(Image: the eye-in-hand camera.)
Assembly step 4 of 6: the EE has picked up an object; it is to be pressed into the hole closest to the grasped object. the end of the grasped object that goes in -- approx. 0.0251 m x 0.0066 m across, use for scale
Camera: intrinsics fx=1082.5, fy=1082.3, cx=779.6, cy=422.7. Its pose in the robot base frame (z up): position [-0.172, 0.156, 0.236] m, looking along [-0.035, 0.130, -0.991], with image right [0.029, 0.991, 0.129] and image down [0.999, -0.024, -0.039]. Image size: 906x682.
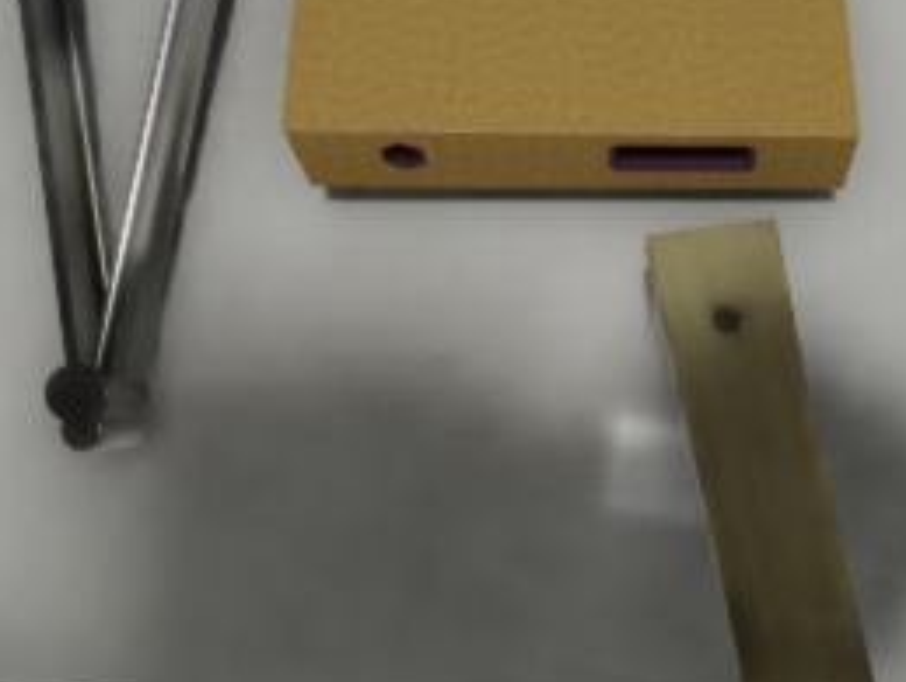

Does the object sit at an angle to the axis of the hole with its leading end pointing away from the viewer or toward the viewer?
Away
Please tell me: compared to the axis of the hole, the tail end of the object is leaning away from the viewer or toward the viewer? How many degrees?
Toward, 4°
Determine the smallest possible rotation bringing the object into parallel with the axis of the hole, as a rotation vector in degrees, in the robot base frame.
[2, 4, -7]
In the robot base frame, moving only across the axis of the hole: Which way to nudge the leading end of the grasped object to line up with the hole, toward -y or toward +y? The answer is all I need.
-y
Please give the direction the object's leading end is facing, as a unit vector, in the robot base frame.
[-0.92, -0.14, -0.37]
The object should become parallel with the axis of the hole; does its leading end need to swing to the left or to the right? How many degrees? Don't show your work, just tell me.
Right, 8°
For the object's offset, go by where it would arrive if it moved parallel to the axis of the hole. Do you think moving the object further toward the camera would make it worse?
Yes
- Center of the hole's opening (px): (682, 158)
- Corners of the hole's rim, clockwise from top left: (613, 145), (752, 147), (748, 170), (614, 170)
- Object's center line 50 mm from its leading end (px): (764, 475)
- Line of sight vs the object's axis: 57°
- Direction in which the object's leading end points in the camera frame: [-0.21, -0.90, 0.39]
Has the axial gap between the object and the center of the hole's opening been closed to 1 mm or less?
No
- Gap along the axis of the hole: 1.87 cm
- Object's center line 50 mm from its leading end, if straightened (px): (723, 486)
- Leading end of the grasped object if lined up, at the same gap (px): (686, 242)
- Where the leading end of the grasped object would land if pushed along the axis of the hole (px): (705, 147)
